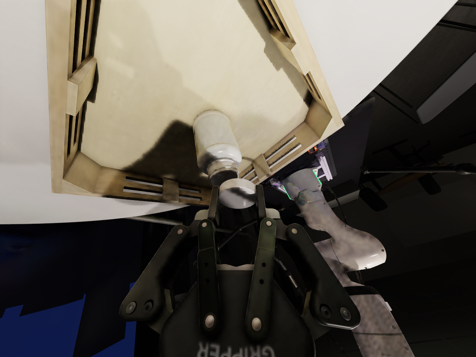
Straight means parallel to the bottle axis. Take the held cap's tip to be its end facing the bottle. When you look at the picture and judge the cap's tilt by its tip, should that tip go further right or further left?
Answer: The tip should go further left.
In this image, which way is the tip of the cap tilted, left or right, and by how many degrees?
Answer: Right, 14.1 degrees
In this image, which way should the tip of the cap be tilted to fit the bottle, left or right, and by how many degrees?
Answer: Left, 14.1 degrees
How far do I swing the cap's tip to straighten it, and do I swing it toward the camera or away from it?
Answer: 11.4°, toward the camera
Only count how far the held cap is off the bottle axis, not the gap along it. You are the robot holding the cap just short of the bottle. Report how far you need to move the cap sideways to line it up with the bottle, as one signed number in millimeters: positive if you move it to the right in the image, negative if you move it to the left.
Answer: -11 mm
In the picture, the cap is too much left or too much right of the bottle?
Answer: Too much right
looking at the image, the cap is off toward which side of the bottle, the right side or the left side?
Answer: the right side
